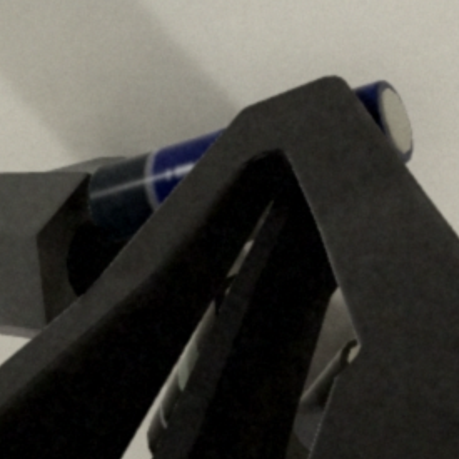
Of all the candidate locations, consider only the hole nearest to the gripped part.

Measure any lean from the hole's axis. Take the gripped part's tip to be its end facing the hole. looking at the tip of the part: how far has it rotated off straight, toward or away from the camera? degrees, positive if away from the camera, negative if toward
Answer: -10°
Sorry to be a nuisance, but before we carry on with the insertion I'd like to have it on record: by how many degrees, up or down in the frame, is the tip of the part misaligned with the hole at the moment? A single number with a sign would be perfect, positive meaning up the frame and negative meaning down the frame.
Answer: -14°
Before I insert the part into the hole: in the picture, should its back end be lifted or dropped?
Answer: Dropped
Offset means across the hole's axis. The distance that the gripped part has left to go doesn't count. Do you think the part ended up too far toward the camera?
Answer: Yes
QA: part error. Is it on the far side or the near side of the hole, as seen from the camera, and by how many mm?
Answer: Near side, 2.7 mm
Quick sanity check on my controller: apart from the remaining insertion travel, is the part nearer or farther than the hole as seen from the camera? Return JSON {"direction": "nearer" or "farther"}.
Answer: {"direction": "nearer"}
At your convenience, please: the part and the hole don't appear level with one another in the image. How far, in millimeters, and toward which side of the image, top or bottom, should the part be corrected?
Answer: Toward the bottom, 7.2 mm
